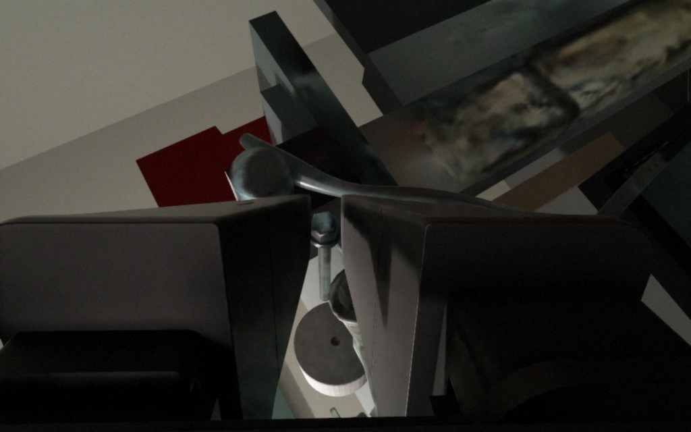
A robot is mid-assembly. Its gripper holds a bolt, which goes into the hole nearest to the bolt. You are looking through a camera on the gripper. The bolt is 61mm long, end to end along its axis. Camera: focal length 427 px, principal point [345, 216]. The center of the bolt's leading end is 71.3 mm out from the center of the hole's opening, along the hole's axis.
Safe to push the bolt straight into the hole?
Not yet. Swing the bolt's rear end 3° left, pivoting on its leading end. Shift the bolt 2 mm right. Then guide it straight in.
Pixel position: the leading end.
[325, 296]
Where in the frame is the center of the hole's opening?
[335, 341]
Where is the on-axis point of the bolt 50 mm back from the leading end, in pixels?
[324, 239]
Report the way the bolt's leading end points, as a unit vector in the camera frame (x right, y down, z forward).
[-0.04, 0.52, 0.86]
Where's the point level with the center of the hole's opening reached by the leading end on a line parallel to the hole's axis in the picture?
[332, 341]
